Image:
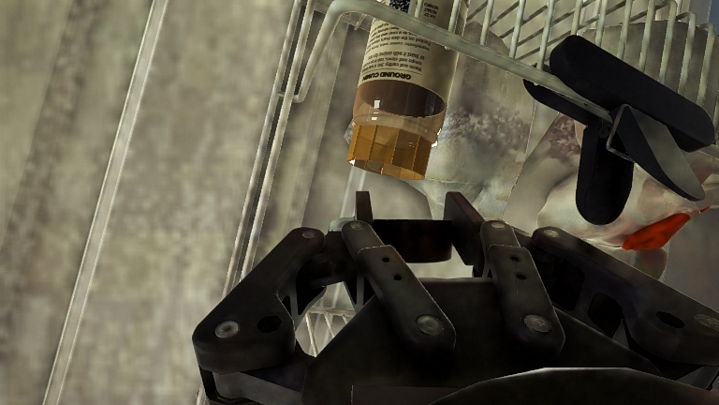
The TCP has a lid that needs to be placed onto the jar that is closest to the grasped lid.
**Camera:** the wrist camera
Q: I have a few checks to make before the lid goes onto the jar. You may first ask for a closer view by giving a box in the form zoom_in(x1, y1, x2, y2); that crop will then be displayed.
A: zoom_in(280, 50, 520, 290)
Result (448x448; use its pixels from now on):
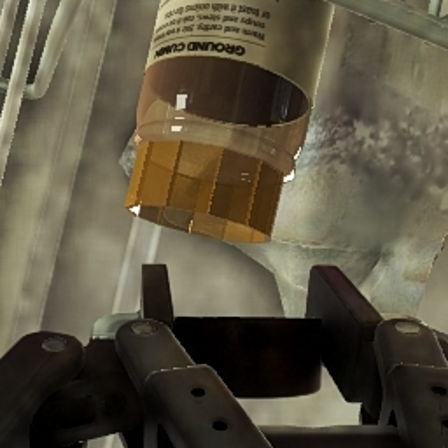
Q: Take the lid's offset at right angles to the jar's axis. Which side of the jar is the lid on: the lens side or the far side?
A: the far side
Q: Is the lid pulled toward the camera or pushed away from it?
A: pushed
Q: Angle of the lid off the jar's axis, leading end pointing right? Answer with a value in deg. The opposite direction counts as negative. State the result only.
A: -12.3
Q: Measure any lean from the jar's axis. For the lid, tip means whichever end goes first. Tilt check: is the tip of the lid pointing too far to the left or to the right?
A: left
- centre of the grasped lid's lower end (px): (239, 317)
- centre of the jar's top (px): (197, 225)
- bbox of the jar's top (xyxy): [125, 204, 270, 243]
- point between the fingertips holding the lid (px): (235, 293)
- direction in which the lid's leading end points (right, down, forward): [0.01, -1.00, 0.05]
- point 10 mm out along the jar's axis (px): (189, 263)
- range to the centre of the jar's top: 15.6 cm
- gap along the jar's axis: 20 mm
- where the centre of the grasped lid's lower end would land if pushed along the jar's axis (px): (255, 246)
